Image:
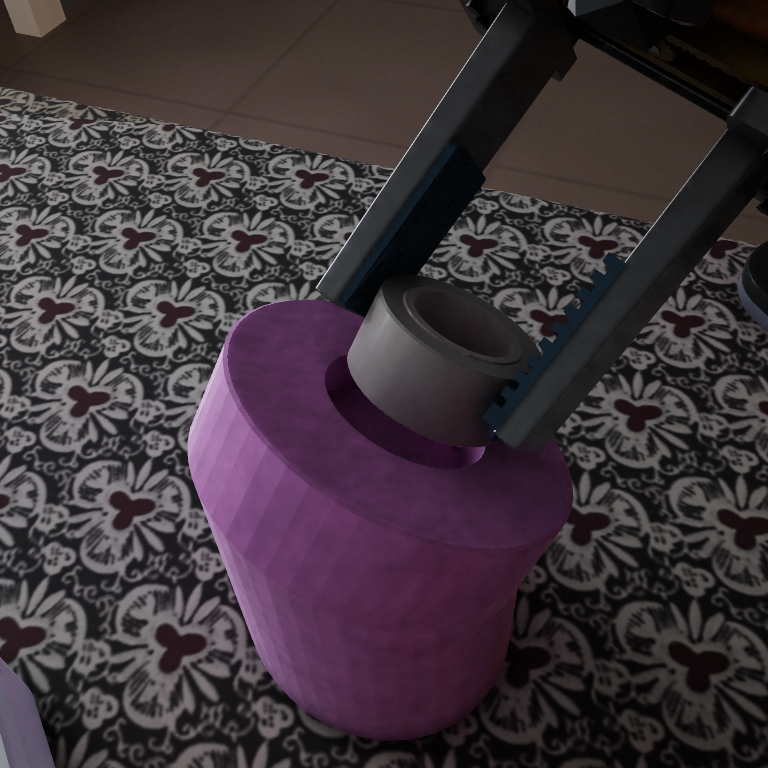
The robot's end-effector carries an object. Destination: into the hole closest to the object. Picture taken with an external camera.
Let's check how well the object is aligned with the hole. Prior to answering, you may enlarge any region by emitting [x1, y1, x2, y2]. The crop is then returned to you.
[260, 250, 580, 570]
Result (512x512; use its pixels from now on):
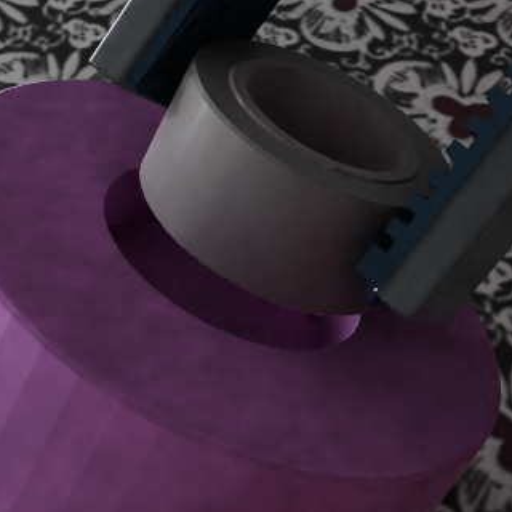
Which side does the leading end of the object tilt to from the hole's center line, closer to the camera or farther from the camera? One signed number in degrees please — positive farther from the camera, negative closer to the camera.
0
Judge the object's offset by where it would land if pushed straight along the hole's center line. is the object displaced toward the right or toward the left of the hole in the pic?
toward the right
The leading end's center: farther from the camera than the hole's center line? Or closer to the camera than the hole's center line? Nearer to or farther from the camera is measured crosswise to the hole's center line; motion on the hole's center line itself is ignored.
farther
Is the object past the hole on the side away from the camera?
Yes
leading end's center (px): (266, 224)
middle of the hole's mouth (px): (235, 251)
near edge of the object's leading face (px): (232, 285)
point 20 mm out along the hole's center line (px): (298, 138)
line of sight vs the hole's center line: 61°
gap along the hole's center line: 5 mm
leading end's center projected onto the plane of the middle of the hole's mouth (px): (252, 248)
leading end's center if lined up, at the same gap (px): (249, 226)
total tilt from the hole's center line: 0°
